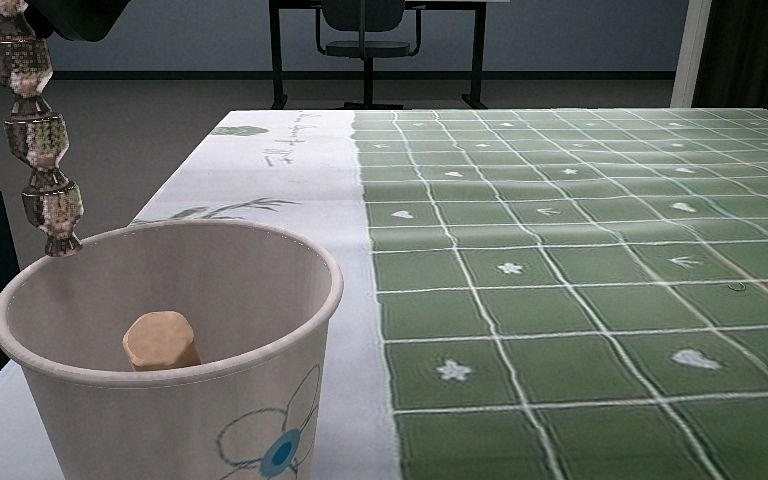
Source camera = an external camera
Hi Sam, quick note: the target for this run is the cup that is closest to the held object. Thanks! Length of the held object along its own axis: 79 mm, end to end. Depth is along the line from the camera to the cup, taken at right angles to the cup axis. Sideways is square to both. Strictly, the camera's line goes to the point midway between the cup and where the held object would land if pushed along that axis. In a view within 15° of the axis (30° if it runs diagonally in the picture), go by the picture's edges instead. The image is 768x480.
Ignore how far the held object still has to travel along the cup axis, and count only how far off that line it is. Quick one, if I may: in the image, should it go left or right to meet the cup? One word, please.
right
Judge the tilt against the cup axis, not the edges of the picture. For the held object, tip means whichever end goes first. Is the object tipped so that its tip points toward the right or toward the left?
Its tip points toward the right.
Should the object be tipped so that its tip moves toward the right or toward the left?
Its tip should move toward the left.
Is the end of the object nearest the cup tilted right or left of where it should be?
right
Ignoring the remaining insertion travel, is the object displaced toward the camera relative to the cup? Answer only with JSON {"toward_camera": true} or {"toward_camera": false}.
{"toward_camera": false}
